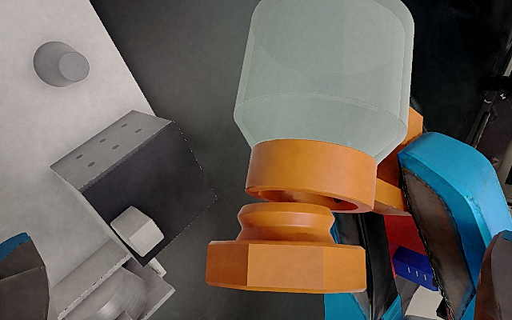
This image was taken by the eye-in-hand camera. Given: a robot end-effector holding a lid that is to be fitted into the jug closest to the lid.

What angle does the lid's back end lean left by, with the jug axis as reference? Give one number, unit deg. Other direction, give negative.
-7
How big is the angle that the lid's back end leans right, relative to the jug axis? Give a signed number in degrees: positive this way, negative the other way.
7
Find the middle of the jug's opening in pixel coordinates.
[307, 201]
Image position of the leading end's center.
[285, 209]
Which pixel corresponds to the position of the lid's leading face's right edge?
[332, 210]
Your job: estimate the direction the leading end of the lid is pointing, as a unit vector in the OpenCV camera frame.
[0.04, -0.96, 0.27]
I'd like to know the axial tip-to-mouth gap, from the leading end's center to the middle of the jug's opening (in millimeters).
3.6
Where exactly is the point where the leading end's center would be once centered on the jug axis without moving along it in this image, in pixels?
[305, 212]
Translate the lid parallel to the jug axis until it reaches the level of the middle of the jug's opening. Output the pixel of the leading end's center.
[287, 197]
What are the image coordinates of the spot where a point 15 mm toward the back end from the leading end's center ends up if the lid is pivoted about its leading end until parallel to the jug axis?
[278, 258]
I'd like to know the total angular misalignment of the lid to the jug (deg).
7
